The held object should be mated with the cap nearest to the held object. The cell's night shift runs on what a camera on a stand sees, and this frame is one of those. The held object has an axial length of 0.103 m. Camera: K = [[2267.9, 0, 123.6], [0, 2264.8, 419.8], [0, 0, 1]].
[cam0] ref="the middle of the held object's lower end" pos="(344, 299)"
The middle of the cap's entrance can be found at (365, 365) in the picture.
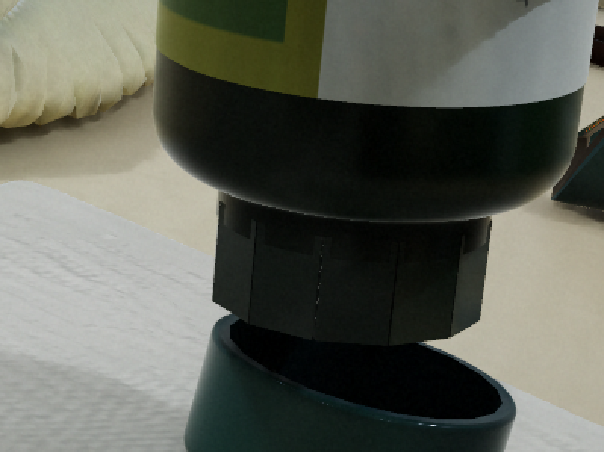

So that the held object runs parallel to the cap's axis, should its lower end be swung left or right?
Left

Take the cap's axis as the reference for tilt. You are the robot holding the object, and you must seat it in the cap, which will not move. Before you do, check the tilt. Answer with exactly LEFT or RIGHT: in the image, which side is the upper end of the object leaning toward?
LEFT

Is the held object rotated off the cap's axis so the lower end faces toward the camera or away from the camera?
Away
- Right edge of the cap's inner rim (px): (502, 403)
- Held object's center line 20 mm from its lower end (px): (360, 139)
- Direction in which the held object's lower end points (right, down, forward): [-0.06, 0.93, 0.36]
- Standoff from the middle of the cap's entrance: 7.6 mm
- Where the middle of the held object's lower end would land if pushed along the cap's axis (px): (328, 356)
